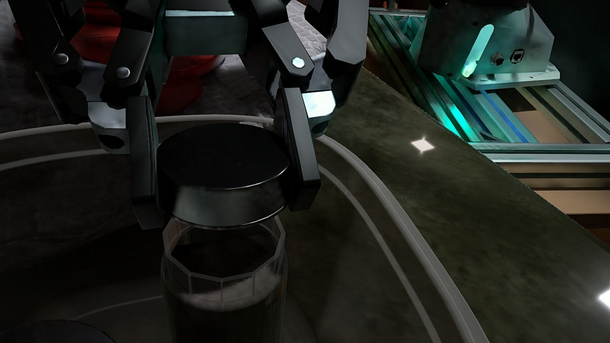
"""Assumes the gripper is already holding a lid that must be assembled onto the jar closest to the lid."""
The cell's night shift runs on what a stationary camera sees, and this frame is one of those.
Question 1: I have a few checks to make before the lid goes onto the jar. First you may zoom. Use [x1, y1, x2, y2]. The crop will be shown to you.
[130, 70, 400, 340]
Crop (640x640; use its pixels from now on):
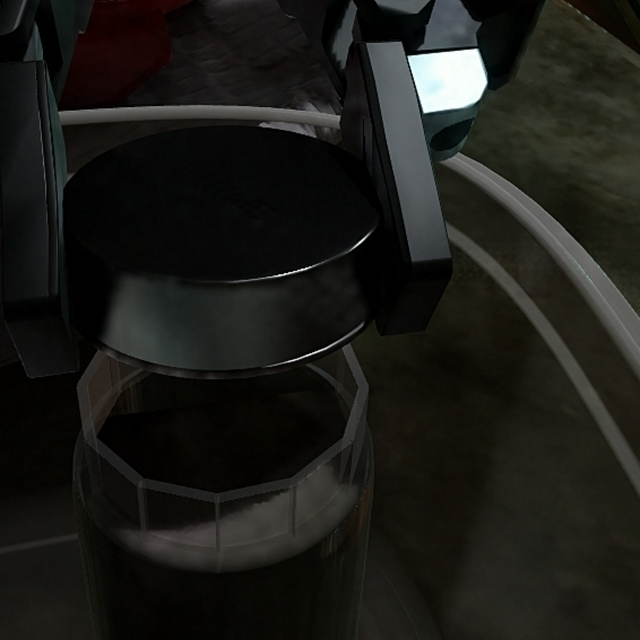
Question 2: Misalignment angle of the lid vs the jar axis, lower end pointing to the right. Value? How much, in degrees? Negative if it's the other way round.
1
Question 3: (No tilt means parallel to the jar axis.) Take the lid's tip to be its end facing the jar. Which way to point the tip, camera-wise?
Away from the camera.
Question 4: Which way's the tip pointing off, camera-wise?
Toward the camera.
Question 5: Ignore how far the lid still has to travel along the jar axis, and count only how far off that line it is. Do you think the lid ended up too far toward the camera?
No
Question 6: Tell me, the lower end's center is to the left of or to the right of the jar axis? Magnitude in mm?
Right, 1 mm
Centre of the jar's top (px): x=225, y=386
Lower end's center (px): x=228, y=280
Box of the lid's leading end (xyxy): [63, 201, 386, 381]
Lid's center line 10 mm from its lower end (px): x=226, y=219
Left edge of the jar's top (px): x=76, y=391
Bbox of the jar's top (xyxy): [78, 292, 367, 500]
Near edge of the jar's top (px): x=226, y=501
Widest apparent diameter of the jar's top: 289 px
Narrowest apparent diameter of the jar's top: 206 px
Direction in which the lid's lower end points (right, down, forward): [-0.06, 0.85, 0.52]
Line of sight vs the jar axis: 44°
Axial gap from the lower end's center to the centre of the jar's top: 4 mm
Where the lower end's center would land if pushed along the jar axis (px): x=229, y=303
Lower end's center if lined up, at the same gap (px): x=225, y=362
